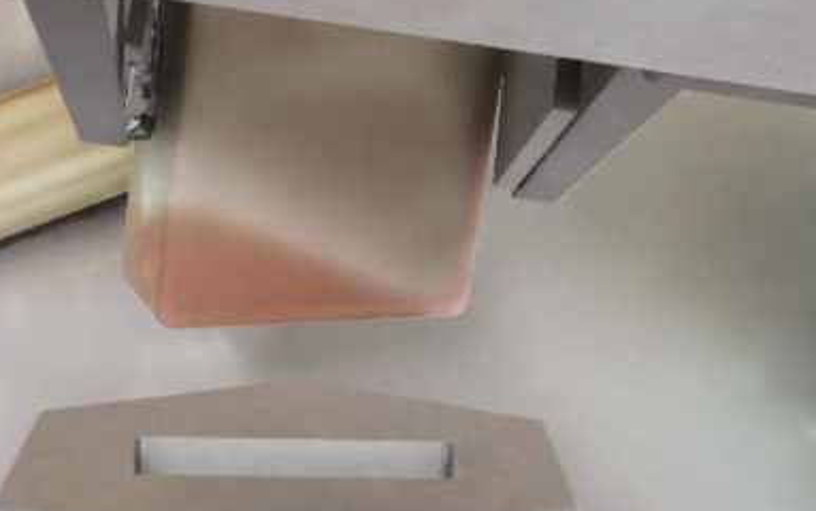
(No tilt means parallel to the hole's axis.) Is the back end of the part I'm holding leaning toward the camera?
Yes.
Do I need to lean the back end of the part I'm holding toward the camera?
No.
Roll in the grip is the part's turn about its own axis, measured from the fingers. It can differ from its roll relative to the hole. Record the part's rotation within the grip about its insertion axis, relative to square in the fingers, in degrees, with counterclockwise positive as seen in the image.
+21°
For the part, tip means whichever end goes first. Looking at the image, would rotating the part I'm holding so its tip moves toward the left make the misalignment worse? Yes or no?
Yes
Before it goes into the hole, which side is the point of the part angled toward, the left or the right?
It's angled toward the left.
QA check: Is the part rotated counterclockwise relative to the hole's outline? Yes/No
Yes
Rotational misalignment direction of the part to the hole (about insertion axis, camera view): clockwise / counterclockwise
counterclockwise
